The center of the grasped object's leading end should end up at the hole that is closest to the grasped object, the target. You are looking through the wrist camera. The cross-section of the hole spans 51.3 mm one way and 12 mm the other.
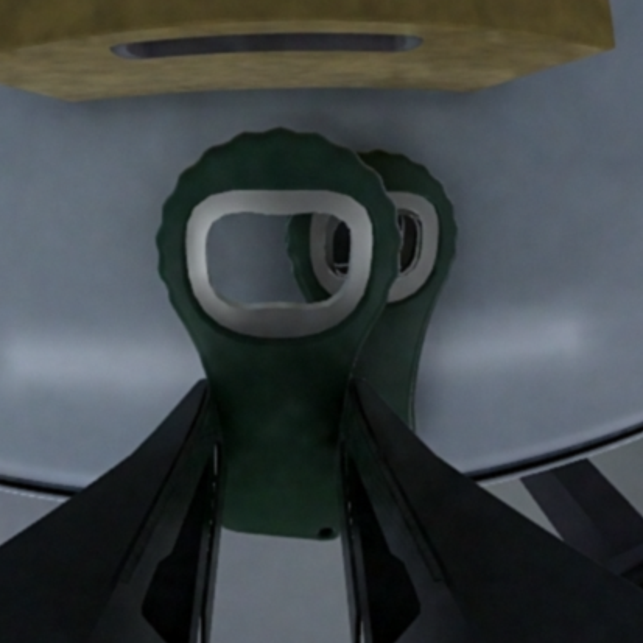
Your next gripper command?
Tilt the grasped object's rear end 8.1° closer to the camera, pivoting on its leading end. Move the grasped object 3 mm farther from the camera. Then push it straight in.
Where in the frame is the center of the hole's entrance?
(265, 43)
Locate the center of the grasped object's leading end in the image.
(277, 126)
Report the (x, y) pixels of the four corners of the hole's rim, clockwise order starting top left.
(118, 45), (414, 36), (396, 51), (138, 58)
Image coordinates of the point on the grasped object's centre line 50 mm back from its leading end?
(283, 375)
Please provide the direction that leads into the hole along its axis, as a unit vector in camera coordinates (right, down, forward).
[-0.02, -0.99, -0.15]
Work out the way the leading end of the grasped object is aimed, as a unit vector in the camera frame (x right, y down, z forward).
[-0.03, -0.96, -0.28]
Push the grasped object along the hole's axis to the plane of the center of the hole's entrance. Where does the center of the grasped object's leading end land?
(275, 37)
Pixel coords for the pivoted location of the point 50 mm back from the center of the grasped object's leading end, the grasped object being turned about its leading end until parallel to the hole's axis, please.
(282, 394)
